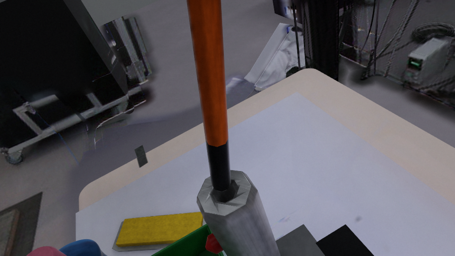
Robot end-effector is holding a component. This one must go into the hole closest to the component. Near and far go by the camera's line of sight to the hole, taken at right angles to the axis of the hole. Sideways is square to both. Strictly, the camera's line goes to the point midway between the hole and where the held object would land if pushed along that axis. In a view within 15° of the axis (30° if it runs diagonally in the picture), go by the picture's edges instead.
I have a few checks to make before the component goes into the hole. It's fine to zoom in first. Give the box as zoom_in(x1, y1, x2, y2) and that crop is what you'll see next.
zoom_in(170, 120, 270, 220)
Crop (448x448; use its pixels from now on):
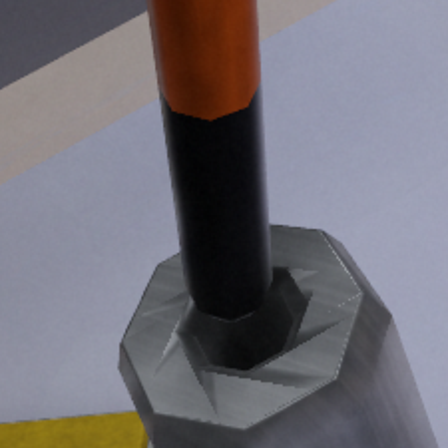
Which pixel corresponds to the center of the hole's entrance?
[240, 316]
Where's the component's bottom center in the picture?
[230, 302]
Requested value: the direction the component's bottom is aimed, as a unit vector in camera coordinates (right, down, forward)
[0.04, 0.72, 0.69]
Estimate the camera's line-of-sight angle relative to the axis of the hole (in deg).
39
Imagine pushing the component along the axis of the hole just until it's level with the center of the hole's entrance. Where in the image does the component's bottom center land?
[238, 317]
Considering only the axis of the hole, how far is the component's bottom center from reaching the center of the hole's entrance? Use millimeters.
2.4 mm
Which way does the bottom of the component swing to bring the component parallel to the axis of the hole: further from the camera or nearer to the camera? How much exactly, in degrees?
6° nearer
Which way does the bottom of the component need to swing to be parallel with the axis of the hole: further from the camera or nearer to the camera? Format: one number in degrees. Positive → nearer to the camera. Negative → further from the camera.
+6
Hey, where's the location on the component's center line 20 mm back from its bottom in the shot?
[216, 152]
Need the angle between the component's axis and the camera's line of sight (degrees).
35
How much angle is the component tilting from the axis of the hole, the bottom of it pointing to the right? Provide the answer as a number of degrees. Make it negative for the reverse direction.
-12
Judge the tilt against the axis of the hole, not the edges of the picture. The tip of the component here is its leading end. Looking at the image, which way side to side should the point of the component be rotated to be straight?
Right
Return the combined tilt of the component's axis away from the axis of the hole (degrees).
13
